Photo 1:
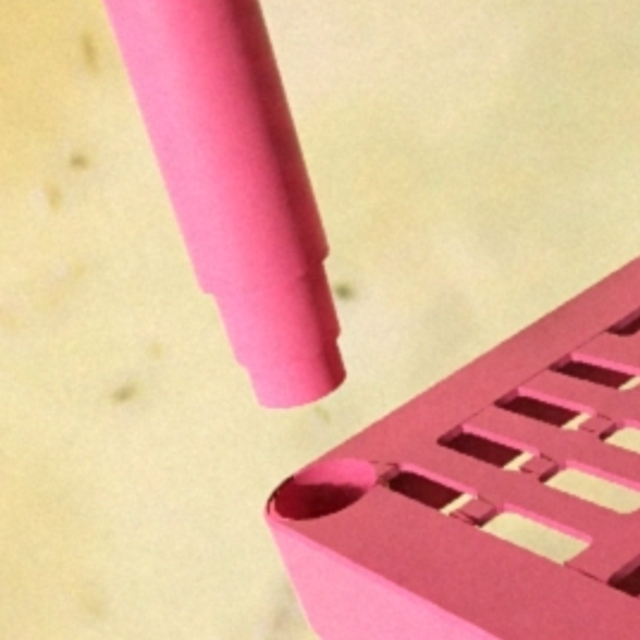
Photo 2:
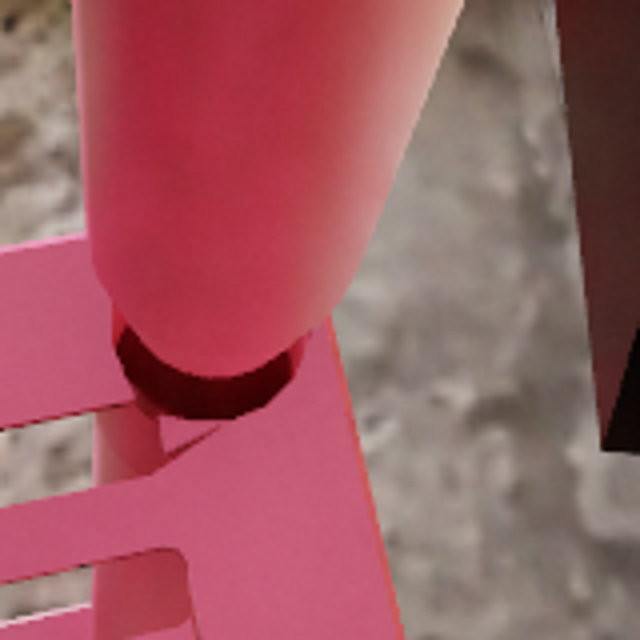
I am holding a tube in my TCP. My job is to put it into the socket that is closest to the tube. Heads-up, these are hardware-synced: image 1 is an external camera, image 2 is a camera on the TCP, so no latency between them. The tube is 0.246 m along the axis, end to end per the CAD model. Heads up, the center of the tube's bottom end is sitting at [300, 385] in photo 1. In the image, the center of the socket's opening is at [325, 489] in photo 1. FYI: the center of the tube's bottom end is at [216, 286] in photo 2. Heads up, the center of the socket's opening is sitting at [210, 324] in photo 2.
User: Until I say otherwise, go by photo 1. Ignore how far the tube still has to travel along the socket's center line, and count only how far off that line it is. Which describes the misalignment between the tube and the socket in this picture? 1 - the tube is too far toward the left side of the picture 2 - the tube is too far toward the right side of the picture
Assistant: 2
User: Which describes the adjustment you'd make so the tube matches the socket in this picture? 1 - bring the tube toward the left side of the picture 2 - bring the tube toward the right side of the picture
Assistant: 1
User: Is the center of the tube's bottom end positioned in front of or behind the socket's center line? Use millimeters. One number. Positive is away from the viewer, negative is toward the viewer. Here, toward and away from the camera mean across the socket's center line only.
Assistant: 0.1
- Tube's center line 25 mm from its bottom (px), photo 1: [263, 264]
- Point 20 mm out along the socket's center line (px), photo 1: [291, 403]
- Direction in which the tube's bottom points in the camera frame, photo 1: [0.23, 0.85, 0.47]
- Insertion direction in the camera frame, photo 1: [0.28, 0.84, 0.47]
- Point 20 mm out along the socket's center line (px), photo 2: [221, 268]
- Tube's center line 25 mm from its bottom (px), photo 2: [227, 217]
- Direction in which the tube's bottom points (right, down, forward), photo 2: [-0.12, 0.39, 0.91]
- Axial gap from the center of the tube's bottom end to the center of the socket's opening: 22.7 mm
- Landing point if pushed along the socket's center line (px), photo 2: [205, 348]
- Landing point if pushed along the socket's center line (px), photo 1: [338, 484]
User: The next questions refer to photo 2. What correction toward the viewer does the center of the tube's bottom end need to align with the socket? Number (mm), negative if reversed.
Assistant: -2.8
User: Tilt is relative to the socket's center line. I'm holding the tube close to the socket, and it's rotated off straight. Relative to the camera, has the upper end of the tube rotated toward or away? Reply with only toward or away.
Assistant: toward
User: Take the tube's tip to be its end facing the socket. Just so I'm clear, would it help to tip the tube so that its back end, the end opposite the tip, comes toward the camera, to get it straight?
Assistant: No
